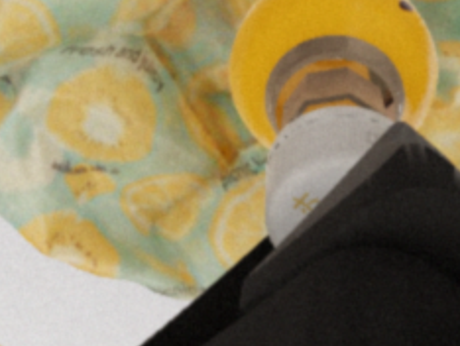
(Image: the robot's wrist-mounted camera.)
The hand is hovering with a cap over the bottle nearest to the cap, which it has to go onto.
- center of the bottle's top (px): (337, 144)
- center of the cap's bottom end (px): (340, 169)
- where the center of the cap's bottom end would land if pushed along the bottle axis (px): (339, 145)
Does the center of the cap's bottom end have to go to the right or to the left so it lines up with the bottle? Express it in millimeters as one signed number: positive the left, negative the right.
+0.5
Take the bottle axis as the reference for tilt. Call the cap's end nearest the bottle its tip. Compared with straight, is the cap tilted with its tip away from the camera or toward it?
It's tilted with its tip toward the camera.
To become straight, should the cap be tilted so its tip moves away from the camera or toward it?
It should be tilted so its tip moves away from the camera.
